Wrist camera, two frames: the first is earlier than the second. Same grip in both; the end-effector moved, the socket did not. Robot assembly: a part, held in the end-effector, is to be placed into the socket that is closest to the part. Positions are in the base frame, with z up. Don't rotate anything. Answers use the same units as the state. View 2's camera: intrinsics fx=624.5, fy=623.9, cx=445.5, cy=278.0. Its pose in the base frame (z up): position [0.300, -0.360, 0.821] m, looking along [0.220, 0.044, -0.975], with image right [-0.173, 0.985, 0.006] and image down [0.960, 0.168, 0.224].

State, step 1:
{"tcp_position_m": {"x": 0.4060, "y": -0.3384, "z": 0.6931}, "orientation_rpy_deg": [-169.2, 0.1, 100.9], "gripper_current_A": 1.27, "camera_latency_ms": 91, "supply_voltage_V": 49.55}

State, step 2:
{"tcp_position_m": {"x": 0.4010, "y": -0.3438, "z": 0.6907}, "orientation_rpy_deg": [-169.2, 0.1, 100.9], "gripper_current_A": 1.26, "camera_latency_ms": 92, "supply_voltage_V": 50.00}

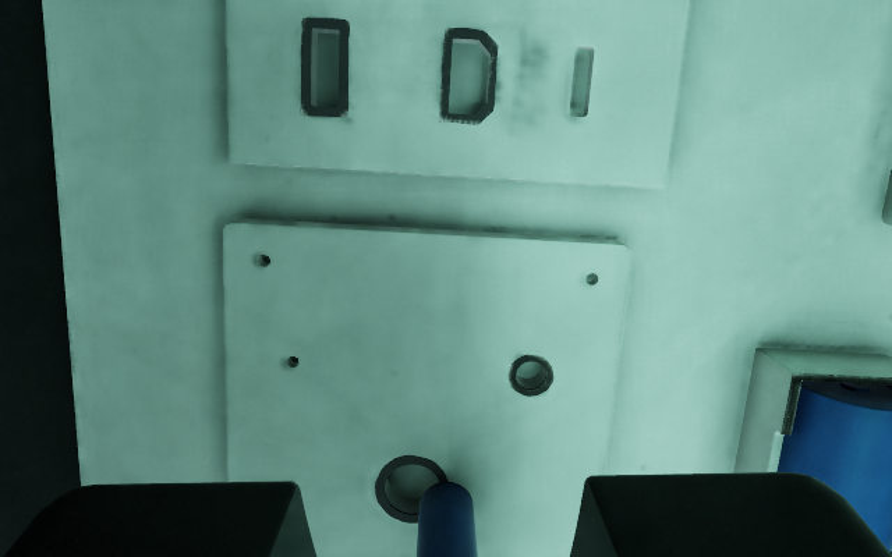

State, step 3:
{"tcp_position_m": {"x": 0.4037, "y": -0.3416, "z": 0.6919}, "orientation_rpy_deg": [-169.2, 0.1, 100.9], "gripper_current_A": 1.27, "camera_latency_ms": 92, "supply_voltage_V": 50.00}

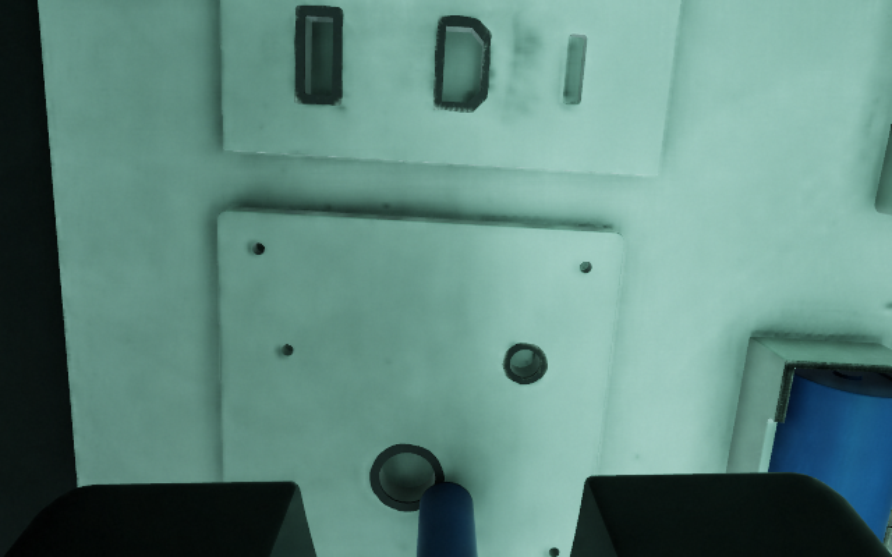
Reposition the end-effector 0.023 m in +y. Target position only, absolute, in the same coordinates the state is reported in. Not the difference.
{"x": 0.4037, "y": -0.3186, "z": 0.6919}
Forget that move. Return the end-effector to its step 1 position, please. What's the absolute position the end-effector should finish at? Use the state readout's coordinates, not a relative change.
{"x": 0.4060, "y": -0.3384, "z": 0.6931}
